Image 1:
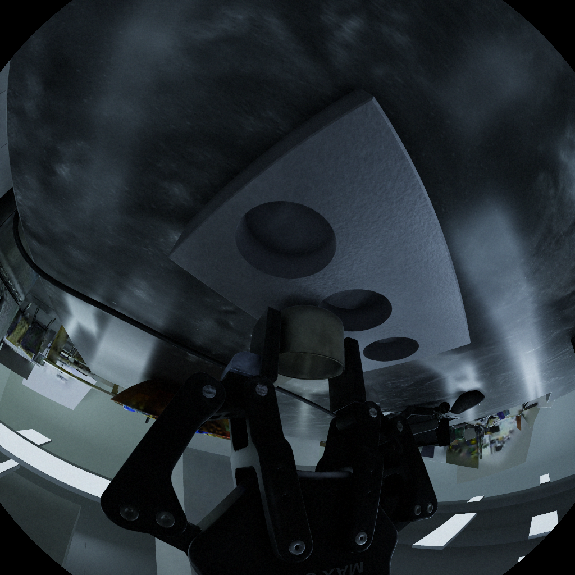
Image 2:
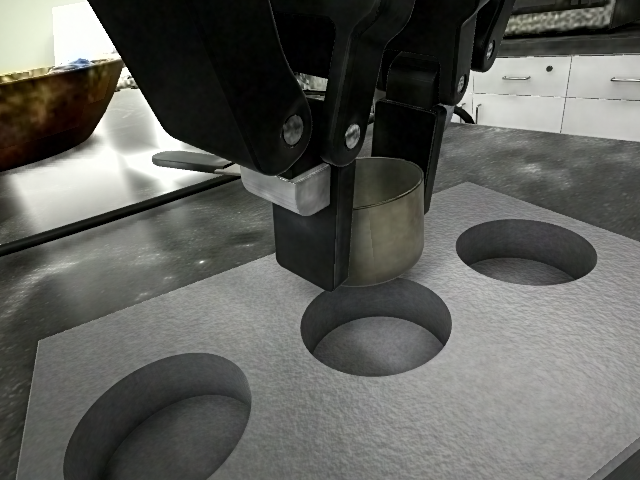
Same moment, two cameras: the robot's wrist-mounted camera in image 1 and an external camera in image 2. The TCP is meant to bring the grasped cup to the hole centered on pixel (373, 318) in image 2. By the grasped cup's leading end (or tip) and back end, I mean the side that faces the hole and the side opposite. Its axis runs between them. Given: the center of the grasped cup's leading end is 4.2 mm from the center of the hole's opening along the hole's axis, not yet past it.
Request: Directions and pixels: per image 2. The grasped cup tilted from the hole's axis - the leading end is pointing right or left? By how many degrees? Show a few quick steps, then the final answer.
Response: Leading end at [362, 257]
20 mm back along its center line: [355, 202]
If it were straight, that would be at [357, 202]
The difference has a component of 1.3 px left
At about 3.25 px/mm, that's 1.3 / 3.25 = 0.4 mm
Its back end leans asin(0.4 / 20) = 1° that way, so its leading end points right
Answer: Right, 1°
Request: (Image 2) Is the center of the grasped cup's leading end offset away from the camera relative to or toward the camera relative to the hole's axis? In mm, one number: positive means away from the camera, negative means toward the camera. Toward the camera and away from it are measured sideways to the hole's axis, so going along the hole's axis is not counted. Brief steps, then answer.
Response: Image 2: leading end at [362, 257], hole at [373, 318]
Image 1: leading end at [307, 321], hole at [354, 313]
Let g be the gap along the axis, d the offset away from image 2's camera, and s the offset to the right in image 2
s ≈ -1.6 mm
In image 2 it looks 20.1 mm out along the axis: 0.76 g + 0.65 d + 0.01 s = 20.1
In image 1 it looks -26.0 mm across the axis (right is positive): -1.0 d + 0.06 s = -26.0
Solving: g = 4.3 mm, d = 25.9 mm
Answer: +25.9
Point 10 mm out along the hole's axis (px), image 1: [355, 328]
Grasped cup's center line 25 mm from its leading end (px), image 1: [303, 363]
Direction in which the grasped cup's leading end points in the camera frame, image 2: [0.15, 0.87, 0.48]
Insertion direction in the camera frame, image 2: [0.13, 0.87, 0.48]
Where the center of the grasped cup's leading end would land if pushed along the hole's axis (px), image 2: [363, 268]
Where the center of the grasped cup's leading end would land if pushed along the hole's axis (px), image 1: [308, 315]
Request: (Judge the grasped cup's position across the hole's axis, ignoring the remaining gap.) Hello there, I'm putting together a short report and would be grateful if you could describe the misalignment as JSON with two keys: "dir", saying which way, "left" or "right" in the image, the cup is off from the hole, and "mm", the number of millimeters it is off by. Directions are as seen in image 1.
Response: {"dir": "left", "mm": 25.9}
